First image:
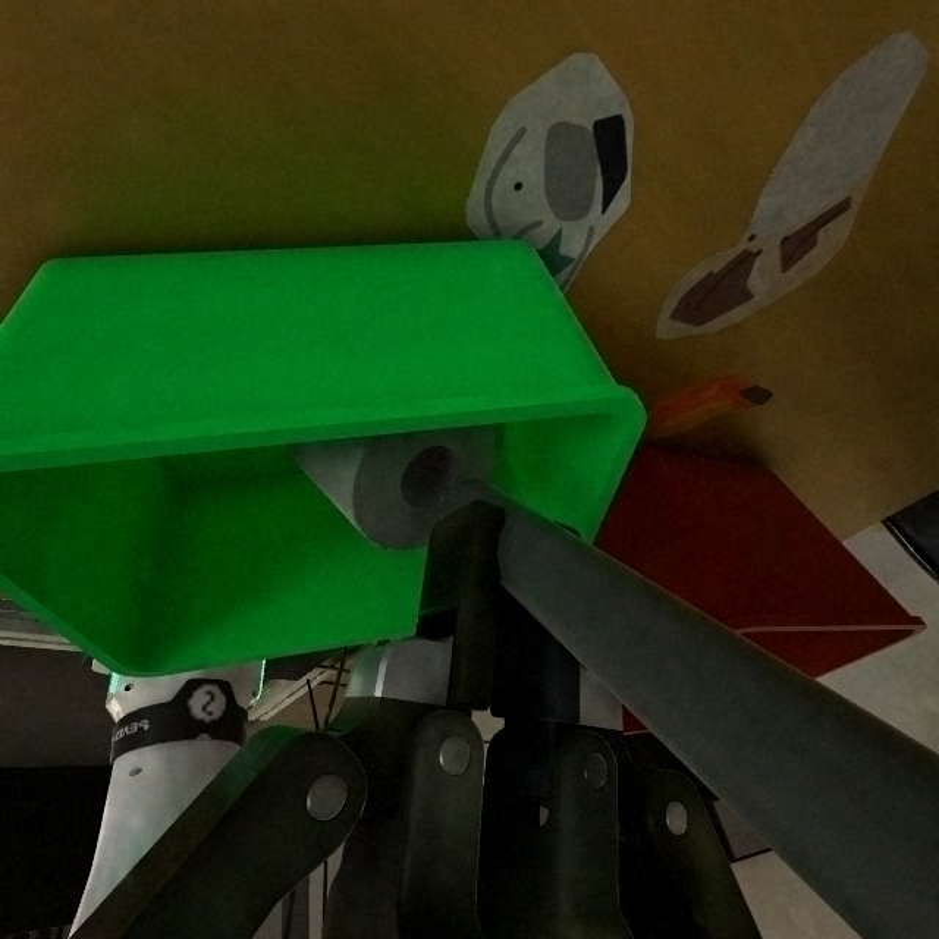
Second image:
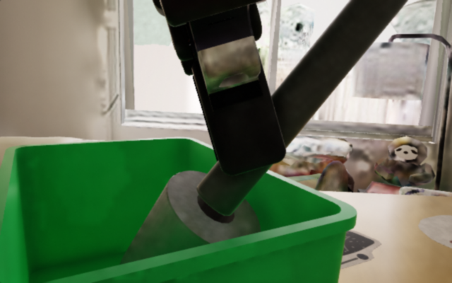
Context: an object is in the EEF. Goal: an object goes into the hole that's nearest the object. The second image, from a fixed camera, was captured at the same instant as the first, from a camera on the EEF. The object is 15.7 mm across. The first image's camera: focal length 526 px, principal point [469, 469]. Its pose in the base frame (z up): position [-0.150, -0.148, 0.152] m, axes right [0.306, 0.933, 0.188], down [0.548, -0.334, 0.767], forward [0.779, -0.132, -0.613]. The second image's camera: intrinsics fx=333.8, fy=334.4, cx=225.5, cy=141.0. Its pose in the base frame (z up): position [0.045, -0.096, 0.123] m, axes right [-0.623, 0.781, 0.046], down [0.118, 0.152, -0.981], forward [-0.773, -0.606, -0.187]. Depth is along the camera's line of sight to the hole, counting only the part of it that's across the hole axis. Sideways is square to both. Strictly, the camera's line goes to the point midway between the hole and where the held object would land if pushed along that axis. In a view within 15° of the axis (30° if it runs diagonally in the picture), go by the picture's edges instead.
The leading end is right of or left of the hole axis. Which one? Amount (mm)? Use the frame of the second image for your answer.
left, 2 mm

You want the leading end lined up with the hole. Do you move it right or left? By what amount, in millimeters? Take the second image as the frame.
right, 2 mm

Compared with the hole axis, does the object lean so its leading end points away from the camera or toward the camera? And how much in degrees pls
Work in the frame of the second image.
toward, 22°

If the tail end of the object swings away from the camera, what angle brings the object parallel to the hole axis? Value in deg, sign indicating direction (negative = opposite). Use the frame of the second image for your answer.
-22

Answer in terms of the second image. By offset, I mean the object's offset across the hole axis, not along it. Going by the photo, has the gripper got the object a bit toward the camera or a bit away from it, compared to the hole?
A bit toward the camera, 10 mm.

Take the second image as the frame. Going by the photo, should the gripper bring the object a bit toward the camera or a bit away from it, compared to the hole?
A bit away from the camera, 10 mm.
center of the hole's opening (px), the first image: [430, 477]
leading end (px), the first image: [467, 507]
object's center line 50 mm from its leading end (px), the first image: [578, 593]
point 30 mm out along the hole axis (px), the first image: [511, 540]
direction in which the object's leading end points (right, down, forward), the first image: [-0.37, -0.22, 0.90]
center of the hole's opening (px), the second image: [216, 206]
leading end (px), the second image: [211, 203]
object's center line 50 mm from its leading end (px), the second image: [301, 94]
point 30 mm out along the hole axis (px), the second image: [257, 148]
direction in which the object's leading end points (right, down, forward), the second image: [-0.63, 0.77, 0.02]
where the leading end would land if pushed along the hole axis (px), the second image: [202, 215]
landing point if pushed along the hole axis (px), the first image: [452, 495]
